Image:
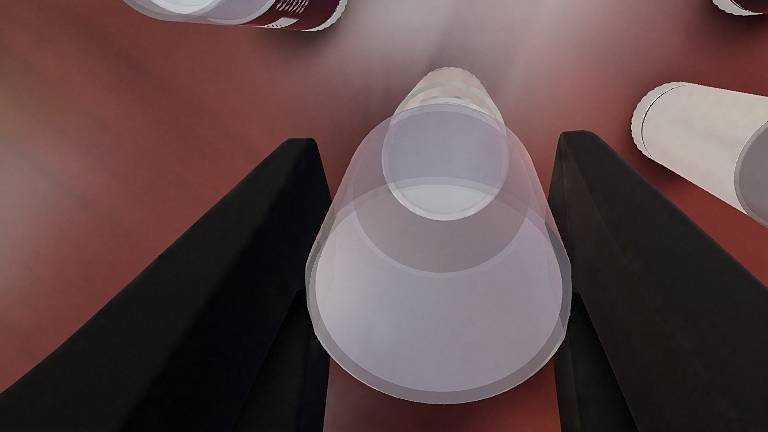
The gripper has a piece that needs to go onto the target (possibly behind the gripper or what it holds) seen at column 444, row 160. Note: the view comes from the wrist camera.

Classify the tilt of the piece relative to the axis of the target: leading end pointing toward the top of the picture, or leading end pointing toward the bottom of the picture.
Up
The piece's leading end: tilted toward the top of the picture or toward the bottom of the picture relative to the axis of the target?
Up
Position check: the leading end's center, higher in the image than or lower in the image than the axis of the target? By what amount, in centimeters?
0.03 cm higher
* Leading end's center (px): (439, 197)
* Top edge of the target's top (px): (446, 94)
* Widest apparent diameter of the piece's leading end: 192 px
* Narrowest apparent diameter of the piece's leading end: 175 px
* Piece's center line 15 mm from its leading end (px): (437, 253)
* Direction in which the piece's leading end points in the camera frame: [0.10, -0.43, 0.89]
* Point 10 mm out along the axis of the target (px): (443, 172)
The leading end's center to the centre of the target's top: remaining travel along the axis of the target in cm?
Unclear from nearly end-on: about 2.50 to 3.60 cm. A side view would settle it.
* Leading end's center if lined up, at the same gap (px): (441, 199)
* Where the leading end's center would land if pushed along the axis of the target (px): (443, 158)
